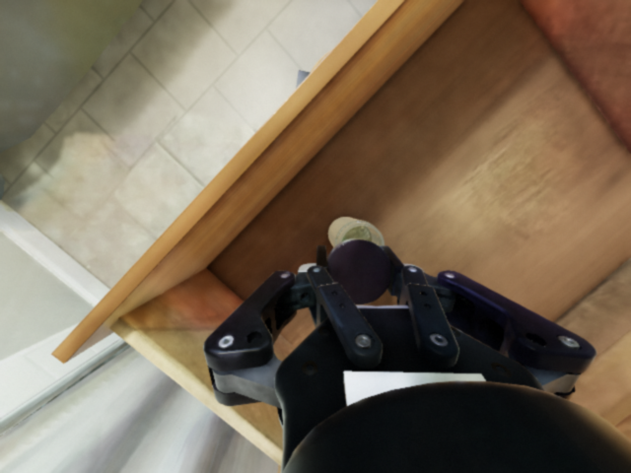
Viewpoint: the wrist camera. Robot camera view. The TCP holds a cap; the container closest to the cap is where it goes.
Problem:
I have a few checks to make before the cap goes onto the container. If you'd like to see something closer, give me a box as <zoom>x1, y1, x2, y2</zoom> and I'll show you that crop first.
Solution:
<zoom>280, 180, 410, 310</zoom>
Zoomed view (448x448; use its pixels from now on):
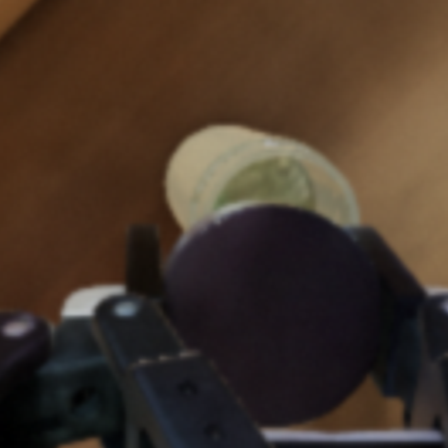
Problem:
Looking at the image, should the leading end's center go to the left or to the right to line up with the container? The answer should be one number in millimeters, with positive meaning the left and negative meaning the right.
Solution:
-9.5
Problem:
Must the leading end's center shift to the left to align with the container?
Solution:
No
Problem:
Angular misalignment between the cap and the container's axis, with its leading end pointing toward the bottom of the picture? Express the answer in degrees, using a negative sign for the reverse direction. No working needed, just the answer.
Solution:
4.8
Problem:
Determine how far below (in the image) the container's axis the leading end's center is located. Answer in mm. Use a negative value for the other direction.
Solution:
12.0
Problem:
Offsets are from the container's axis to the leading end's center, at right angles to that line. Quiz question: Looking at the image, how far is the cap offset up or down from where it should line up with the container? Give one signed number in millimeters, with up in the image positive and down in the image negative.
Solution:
-12.0 mm
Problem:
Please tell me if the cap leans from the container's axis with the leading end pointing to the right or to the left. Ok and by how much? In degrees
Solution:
Right, 1.2°
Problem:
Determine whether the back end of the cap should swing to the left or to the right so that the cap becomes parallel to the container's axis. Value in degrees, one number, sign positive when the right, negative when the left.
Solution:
1.2
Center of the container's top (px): [280, 227]
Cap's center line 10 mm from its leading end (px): [270, 315]
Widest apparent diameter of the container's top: 162 px
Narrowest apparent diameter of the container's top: 153 px
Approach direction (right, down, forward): [-0.01, -0.13, 0.99]
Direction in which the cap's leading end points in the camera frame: [0.01, -0.05, 1.00]
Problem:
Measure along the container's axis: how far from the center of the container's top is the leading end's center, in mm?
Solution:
Can't tell exactly at this size: roughly 16 to 35 mm. A closer look would help.
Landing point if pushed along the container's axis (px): [239, 276]
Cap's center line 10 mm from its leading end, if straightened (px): [271, 319]
